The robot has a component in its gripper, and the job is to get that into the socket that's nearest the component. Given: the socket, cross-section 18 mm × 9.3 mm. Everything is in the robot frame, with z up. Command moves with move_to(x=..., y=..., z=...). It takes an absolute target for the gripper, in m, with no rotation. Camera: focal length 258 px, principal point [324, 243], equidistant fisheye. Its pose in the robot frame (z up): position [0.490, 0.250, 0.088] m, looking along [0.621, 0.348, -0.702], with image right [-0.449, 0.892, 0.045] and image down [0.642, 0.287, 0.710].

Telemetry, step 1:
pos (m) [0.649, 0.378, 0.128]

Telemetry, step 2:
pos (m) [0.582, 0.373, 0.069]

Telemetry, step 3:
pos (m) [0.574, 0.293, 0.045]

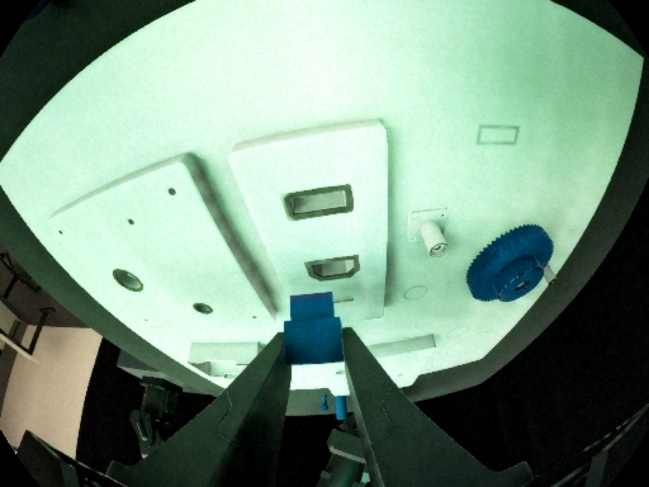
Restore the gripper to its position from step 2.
move_to(x=0.582, y=0.373, z=0.069)
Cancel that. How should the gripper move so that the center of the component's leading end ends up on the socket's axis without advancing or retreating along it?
move_to(x=0.573, y=0.303, z=0.045)
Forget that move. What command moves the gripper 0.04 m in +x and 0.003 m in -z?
move_to(x=0.614, y=0.293, z=0.042)
